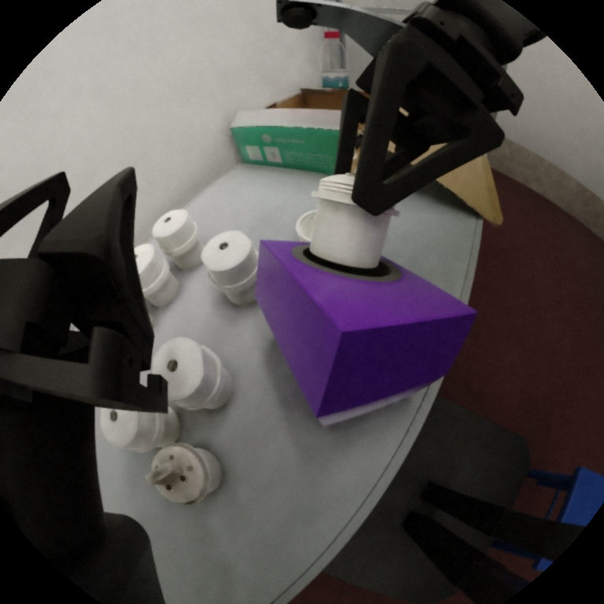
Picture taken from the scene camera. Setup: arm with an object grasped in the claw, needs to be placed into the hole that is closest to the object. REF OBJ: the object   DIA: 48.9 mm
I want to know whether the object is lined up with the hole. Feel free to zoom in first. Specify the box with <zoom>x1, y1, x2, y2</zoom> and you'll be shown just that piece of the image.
<zoom>250, 140, 420, 310</zoom>
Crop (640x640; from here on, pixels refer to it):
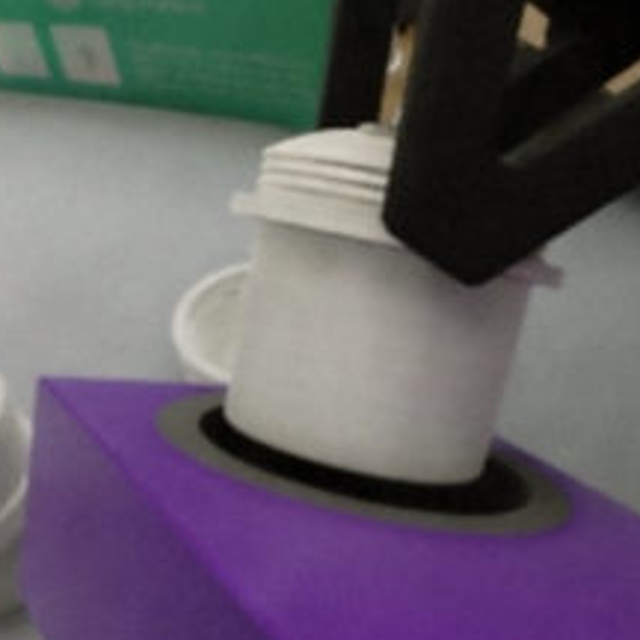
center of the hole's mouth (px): (367, 450)
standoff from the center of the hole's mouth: 1.2 mm
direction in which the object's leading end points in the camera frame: [-0.17, 0.89, 0.41]
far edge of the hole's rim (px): (373, 415)
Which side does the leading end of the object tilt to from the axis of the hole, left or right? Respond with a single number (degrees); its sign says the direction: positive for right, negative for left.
-1
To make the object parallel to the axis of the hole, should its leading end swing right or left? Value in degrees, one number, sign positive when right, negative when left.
1
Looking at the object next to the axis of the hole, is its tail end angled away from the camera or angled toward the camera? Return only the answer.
away
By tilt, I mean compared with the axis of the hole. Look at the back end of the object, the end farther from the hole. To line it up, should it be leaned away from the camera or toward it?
Toward it
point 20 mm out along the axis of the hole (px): (394, 323)
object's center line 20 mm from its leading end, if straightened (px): (379, 312)
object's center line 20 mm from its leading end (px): (382, 313)
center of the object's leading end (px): (353, 440)
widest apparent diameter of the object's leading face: 263 px
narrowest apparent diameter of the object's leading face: 57 px
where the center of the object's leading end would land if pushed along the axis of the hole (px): (351, 448)
